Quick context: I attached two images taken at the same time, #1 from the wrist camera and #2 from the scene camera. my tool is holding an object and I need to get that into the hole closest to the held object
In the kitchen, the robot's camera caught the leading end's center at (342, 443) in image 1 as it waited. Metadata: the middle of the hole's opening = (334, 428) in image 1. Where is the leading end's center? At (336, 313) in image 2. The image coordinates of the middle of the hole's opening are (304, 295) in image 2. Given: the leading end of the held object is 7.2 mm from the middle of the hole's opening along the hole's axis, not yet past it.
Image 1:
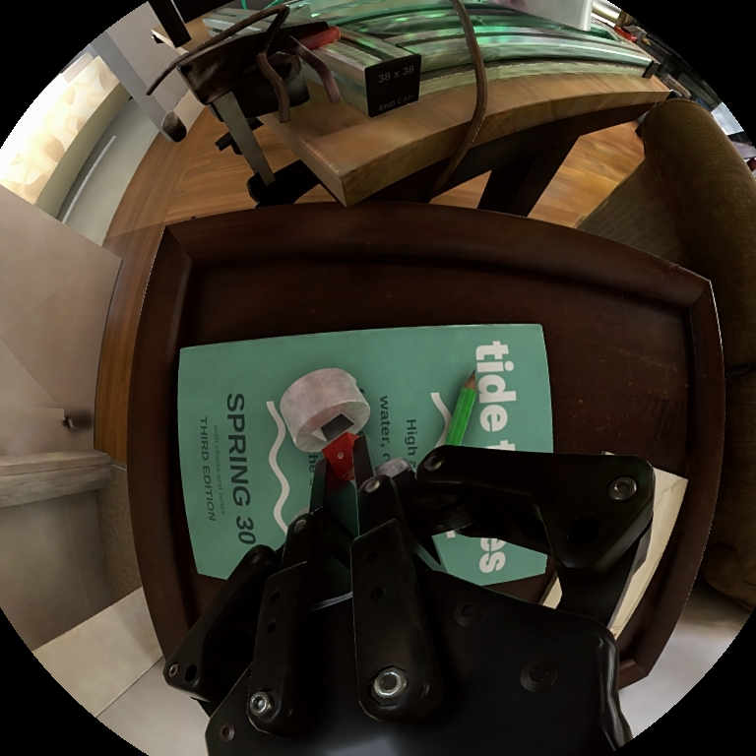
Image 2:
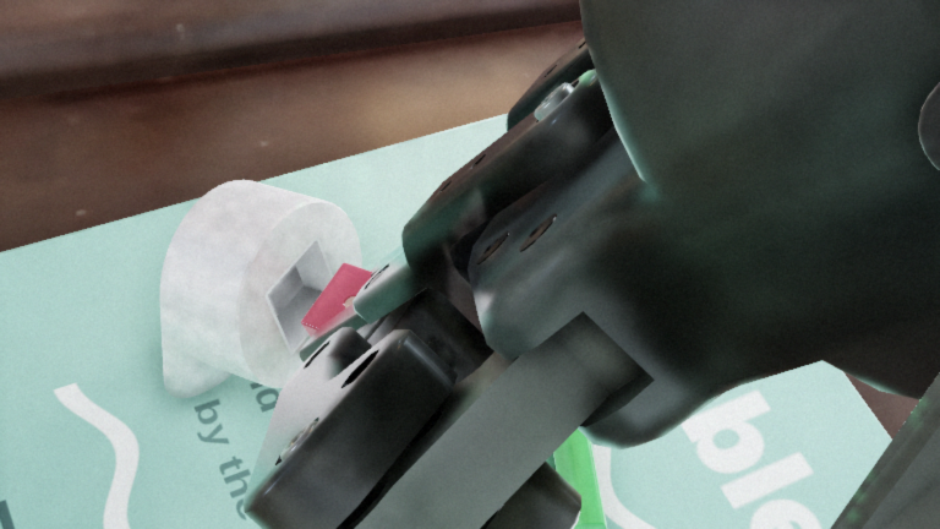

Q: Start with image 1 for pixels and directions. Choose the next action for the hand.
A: Swing the object's rear end 3° right, pivoting on its leading end. Twist it 10° clockwise, as seen from its rear end. Move the object 2.1 mm toward the camera. Then slide it straight in.

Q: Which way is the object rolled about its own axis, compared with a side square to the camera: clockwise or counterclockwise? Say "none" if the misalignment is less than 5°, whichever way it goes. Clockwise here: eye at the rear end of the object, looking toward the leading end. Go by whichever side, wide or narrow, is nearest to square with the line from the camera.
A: counterclockwise
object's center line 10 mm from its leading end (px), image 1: (351, 462)
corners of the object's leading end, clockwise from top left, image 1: (320, 449), (346, 430), (363, 436), (339, 454)
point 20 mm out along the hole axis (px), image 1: (354, 466)
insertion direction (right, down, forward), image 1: [-0.49, -0.70, 0.51]
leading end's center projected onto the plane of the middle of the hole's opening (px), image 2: (306, 303)
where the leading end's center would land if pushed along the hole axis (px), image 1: (335, 430)

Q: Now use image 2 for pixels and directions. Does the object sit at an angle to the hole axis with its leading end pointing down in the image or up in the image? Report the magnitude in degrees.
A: 2° up

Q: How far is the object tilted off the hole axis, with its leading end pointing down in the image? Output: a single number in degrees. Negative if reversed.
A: -2
